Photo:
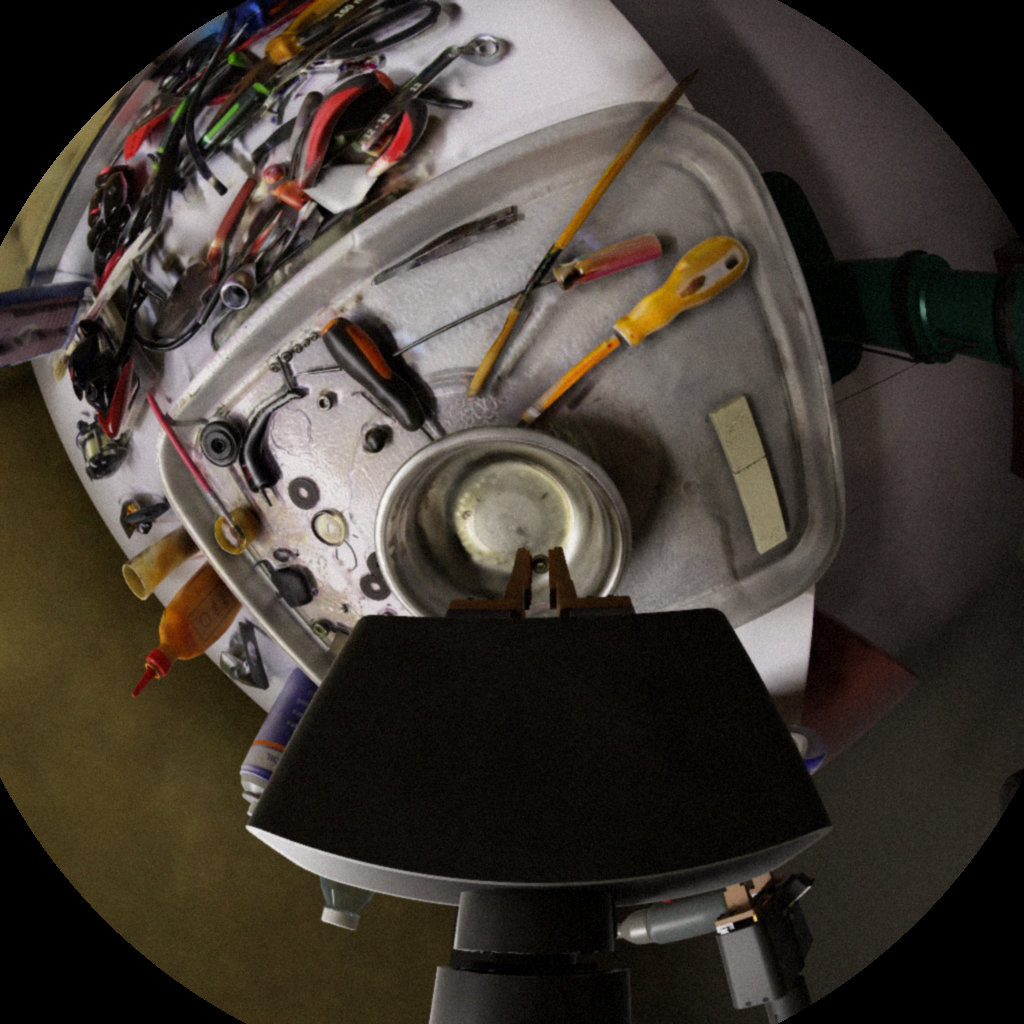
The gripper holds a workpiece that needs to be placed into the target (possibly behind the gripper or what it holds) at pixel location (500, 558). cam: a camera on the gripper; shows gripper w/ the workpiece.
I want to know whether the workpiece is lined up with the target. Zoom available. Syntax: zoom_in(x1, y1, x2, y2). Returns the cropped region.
zoom_in(320, 280, 810, 770)
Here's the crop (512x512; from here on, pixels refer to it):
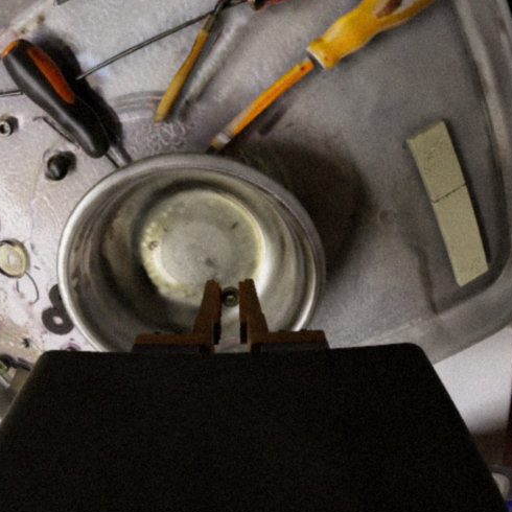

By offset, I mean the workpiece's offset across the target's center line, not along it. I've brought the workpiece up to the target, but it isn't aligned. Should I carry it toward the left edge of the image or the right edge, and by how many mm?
The left edge, 21 mm

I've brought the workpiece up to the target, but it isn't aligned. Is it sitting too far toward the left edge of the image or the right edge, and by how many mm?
The right edge, 21 mm

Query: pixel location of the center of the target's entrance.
(188, 291)

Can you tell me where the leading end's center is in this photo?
(230, 294)

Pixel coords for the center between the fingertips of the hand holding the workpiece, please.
(230, 291)

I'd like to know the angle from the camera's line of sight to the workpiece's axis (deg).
32.2°

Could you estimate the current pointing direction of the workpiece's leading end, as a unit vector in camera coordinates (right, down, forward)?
[0.06, -0.42, 0.90]

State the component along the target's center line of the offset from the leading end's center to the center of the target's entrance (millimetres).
3 mm

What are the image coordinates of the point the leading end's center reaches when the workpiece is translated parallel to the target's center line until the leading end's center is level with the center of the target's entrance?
(230, 291)
